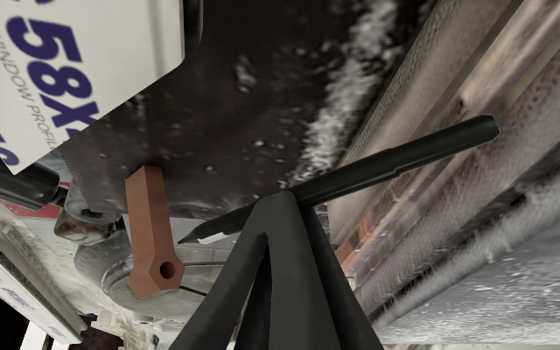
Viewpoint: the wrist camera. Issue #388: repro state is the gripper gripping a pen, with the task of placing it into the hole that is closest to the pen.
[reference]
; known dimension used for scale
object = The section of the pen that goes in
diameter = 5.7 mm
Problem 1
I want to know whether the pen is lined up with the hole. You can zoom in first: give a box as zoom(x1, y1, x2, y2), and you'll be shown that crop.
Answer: zoom(120, 210, 220, 310)
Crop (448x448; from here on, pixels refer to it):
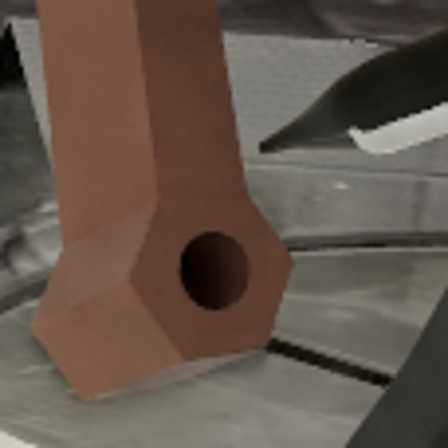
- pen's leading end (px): (265, 147)
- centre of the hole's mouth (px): (215, 270)
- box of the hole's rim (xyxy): [179, 231, 249, 310]
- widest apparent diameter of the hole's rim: 80 px
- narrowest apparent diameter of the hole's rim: 70 px
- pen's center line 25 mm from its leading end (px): (424, 87)
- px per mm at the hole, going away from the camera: 8.8
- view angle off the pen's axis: 36.1 degrees
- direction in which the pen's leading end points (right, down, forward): [-0.75, 0.33, 0.57]
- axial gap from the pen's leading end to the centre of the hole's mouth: 11.7 mm
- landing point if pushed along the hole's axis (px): (203, 179)
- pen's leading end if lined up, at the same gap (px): (279, 242)
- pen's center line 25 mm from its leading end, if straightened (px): (417, 70)
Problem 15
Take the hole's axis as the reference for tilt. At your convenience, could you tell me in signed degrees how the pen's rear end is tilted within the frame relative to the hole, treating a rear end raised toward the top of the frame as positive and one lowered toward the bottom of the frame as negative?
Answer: -4.0°
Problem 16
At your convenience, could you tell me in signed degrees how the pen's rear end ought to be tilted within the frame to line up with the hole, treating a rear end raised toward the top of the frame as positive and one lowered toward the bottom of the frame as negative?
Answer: +4.0°
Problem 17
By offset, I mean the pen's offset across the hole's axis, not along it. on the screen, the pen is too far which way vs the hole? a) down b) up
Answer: b
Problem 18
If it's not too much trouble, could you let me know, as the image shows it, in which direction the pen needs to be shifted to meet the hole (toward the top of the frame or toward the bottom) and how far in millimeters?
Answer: Toward the bottom of the frame, 9.1 mm
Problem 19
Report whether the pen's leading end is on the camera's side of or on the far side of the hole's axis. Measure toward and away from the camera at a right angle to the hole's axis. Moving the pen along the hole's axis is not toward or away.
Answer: far side
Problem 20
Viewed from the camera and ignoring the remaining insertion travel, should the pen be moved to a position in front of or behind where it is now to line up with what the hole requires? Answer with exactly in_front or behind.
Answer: in_front
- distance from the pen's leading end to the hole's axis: 9.5 mm
